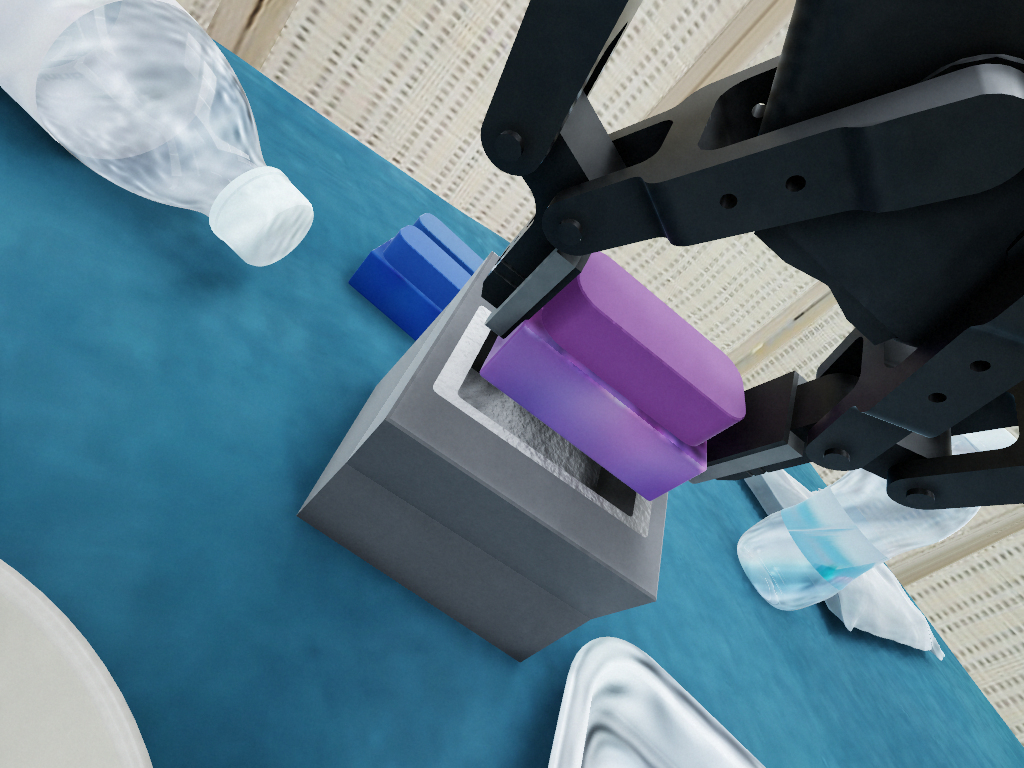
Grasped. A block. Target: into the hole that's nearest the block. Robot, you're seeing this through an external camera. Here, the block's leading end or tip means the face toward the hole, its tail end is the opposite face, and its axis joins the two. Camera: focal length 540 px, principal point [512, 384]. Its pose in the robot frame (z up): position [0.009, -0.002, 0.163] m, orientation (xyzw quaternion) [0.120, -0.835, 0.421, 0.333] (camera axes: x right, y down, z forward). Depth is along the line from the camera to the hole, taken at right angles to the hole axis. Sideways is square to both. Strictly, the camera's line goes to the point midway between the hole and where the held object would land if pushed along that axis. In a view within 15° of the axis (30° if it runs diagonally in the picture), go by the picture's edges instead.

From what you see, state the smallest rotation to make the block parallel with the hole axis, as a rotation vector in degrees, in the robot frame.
[-4, 1, 0]
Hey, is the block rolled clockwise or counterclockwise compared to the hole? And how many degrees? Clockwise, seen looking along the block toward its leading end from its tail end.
clockwise, 1 degree
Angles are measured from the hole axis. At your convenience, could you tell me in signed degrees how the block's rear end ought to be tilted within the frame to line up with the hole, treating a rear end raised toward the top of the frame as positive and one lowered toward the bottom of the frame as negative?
-2°
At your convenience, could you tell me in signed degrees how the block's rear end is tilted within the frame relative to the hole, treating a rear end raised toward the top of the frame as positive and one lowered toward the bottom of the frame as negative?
+2°
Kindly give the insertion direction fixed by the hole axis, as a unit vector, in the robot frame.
[-0.13, -0.29, -0.95]
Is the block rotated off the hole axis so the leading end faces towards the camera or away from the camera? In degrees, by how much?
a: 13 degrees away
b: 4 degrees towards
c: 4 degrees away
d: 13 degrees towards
b
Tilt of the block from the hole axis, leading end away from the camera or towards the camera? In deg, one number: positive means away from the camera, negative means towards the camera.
-4
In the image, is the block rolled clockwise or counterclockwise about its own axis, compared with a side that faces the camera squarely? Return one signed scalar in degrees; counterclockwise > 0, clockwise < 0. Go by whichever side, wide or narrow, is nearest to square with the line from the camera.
23
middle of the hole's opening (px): [561, 418]
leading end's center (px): [576, 406]
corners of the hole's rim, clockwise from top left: [494, 323], [645, 437], [632, 519], [456, 394]
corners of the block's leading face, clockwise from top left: [508, 314], [655, 431], [649, 505], [476, 375]
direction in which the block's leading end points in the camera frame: [-0.57, 0.53, 0.63]
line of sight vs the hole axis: 48 degrees
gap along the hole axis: 7.3 mm
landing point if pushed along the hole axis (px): [561, 417]
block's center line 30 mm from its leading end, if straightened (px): [651, 353]
